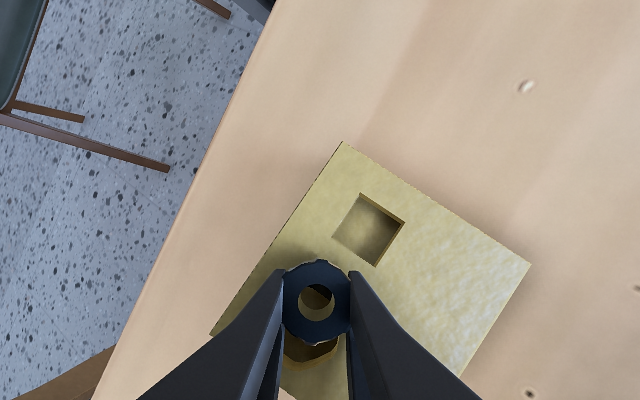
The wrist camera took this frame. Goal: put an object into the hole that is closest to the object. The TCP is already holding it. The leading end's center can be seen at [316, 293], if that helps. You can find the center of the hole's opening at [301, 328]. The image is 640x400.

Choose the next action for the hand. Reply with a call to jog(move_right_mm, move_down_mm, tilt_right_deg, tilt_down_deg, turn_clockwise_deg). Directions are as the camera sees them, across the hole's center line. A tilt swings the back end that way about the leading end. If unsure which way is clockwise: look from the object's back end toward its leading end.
jog(-4.7, 10.4, -4, -2, 0)
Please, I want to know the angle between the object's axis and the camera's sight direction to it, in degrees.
8°
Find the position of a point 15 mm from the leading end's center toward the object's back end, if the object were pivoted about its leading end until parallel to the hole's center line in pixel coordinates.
[312, 300]
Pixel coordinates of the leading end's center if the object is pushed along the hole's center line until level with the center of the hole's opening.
[316, 292]
